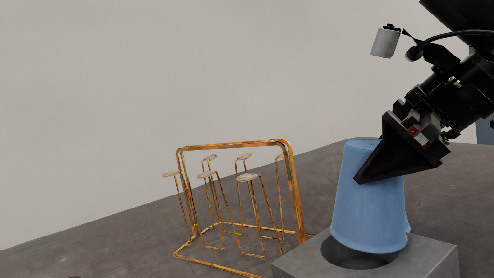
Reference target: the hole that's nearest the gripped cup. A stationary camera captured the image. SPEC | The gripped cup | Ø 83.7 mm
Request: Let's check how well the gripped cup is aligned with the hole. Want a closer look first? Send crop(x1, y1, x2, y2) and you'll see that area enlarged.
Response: crop(274, 58, 494, 278)
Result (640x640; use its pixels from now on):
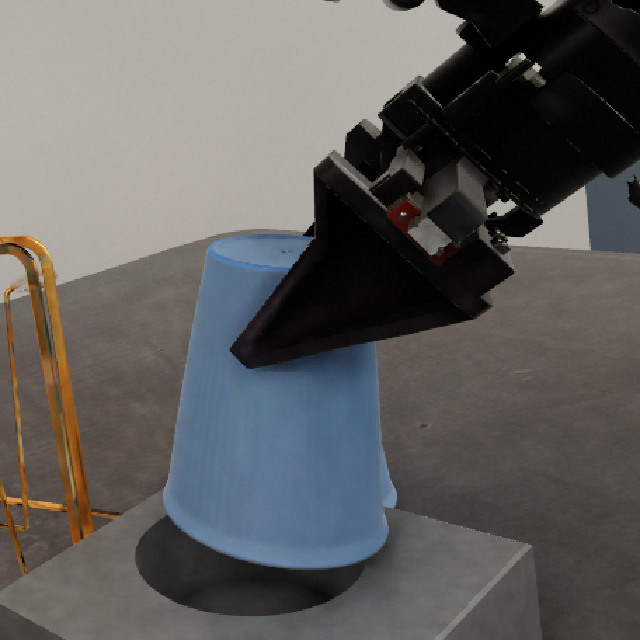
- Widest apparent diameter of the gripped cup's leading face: 227 px
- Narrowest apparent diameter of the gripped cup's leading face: 103 px
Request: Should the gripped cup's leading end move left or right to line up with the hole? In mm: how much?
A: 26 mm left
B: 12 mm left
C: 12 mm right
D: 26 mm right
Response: B
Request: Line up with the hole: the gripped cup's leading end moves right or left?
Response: Left
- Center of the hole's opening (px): [245, 550]
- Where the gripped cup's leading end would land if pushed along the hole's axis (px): [274, 533]
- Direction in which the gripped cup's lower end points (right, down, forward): [0.03, 0.98, 0.22]
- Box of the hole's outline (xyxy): [135, 497, 366, 615]
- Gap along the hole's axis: 10 mm
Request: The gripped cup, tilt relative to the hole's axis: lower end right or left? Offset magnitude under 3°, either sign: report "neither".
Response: Left
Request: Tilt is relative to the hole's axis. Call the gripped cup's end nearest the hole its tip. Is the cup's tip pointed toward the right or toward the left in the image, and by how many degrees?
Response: Toward the left, 10.1°
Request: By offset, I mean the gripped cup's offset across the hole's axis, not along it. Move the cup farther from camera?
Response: No
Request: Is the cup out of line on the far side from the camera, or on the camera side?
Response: On the far side from the camera, 12 mm.
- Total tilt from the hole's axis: 10.2°
